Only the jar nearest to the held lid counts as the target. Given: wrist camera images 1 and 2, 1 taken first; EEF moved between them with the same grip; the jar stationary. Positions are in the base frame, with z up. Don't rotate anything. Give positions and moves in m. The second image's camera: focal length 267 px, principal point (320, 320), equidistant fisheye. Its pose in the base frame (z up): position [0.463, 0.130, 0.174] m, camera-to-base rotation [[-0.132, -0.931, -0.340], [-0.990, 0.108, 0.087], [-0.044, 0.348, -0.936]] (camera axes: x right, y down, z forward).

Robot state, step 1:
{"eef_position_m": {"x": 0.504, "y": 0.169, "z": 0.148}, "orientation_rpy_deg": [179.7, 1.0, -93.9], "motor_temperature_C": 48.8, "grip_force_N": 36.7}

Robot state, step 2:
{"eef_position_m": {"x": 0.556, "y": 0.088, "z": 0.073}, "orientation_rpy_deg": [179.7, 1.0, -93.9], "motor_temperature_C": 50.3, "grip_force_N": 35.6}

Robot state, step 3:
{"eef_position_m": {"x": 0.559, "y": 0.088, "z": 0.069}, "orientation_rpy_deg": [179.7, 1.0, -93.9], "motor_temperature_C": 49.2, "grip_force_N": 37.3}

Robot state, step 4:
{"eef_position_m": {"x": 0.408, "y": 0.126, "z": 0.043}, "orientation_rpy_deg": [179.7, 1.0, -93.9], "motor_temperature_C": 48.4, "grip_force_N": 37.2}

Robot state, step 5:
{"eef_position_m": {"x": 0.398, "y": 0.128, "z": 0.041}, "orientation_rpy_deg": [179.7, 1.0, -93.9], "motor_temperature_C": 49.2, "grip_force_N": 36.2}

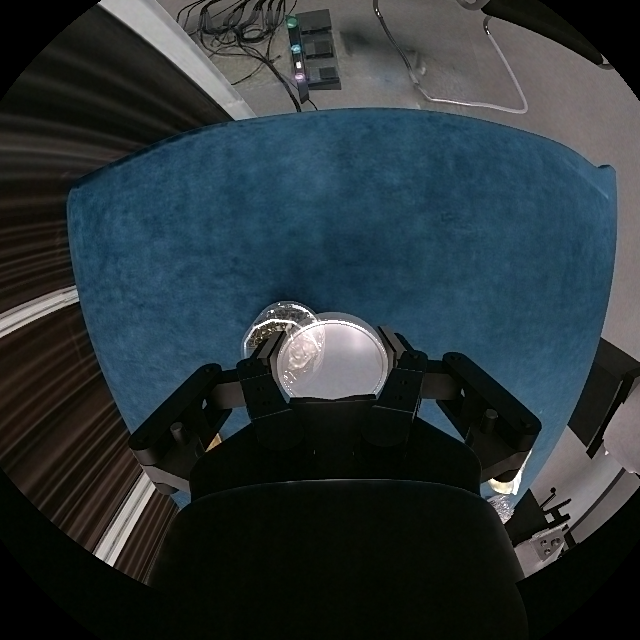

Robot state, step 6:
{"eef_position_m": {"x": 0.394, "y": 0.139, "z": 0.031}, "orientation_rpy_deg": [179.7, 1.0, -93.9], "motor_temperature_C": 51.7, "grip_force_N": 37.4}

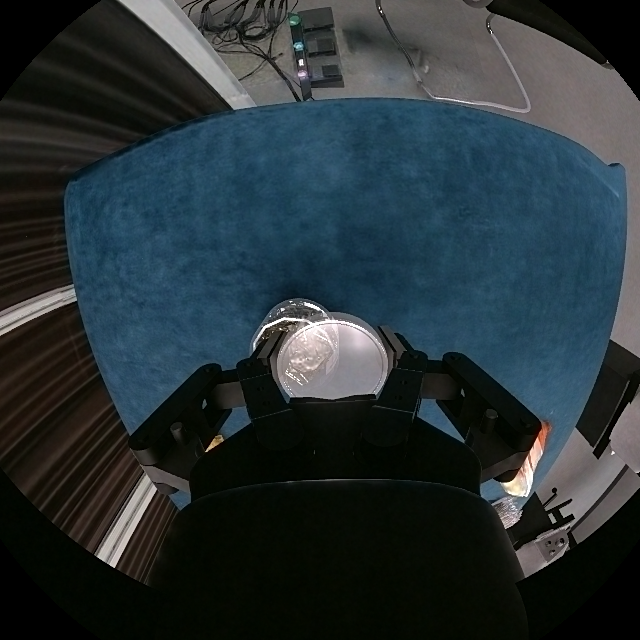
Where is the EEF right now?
{"x": 0.394, "y": 0.139, "z": 0.031}
